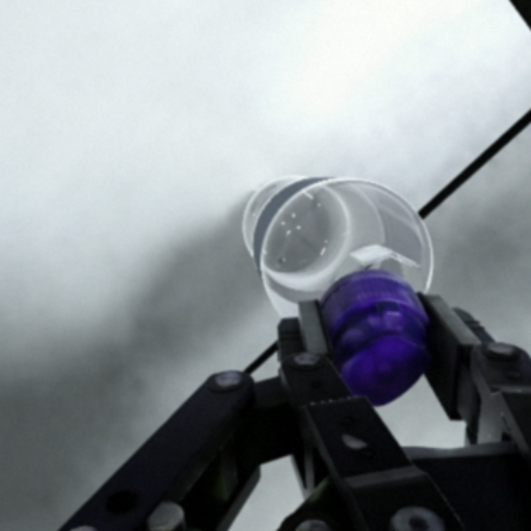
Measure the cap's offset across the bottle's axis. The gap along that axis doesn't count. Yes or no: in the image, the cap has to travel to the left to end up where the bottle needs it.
No

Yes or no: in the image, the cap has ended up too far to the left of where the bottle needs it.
Yes

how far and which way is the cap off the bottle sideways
8.9 mm left

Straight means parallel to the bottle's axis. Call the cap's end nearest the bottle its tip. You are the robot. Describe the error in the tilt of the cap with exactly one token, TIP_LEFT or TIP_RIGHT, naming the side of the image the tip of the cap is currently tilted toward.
TIP_RIGHT

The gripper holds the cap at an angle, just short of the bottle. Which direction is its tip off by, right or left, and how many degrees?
Right, 4.2 degrees

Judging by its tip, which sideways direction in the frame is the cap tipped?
Right

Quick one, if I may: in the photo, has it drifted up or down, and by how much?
Down, 4.9 mm

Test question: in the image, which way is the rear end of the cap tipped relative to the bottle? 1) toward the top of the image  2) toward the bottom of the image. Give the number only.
2
